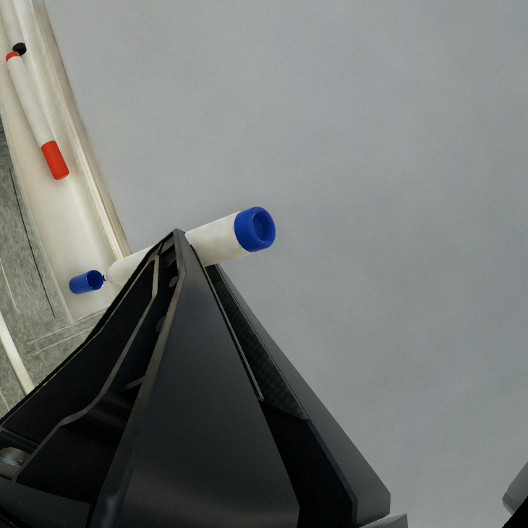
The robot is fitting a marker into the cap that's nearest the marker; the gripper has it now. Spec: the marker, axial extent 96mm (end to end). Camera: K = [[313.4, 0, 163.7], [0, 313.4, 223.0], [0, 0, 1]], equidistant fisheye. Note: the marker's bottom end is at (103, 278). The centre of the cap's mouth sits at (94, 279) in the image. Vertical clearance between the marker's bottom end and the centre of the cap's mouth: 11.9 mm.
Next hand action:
Swing the marker's back end 8 degrees away from the camera, pivoting on its leading end. Move the marker 1.8 mm away from the camera. Then push it straight in.
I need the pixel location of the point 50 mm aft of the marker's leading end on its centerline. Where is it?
(158, 261)
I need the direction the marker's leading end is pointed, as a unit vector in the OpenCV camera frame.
[-0.54, 0.26, 0.80]
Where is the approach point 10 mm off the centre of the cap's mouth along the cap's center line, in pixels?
(104, 276)
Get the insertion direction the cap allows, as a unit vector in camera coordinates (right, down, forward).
[-0.64, 0.30, 0.71]
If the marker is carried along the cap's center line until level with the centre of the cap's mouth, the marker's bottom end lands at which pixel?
(92, 281)
